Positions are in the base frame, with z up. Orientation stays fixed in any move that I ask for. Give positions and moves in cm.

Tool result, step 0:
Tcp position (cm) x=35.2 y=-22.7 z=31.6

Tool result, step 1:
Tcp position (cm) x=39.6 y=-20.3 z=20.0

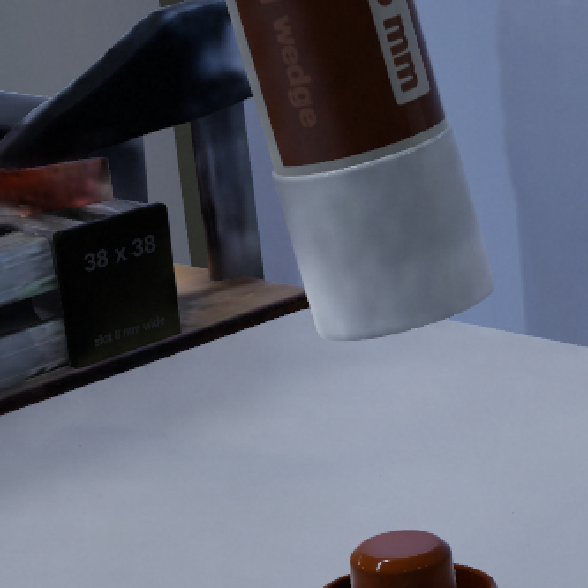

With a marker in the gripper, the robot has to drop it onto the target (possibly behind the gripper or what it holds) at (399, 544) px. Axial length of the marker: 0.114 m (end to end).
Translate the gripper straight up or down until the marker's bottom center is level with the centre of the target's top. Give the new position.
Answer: x=39.6 y=-20.3 z=17.6
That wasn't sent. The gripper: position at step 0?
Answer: x=35.2 y=-22.7 z=31.6
